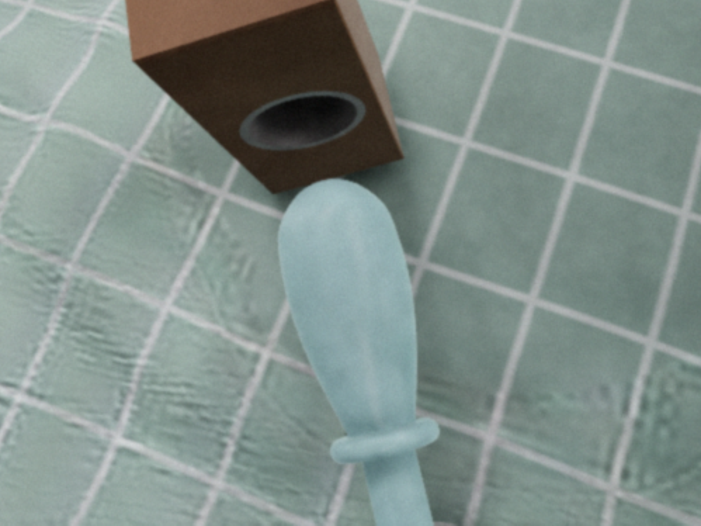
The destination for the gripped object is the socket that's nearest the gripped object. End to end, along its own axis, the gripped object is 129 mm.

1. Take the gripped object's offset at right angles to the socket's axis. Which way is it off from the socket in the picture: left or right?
Right

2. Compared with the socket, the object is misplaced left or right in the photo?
Right

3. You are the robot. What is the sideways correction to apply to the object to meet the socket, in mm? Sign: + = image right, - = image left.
-2.3 mm

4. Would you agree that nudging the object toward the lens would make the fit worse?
Yes

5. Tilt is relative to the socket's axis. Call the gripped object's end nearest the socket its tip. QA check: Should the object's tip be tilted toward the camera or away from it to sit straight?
The tip should be tilted 6° away from the camera.

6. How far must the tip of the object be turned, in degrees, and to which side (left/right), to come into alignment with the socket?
2 degrees, right
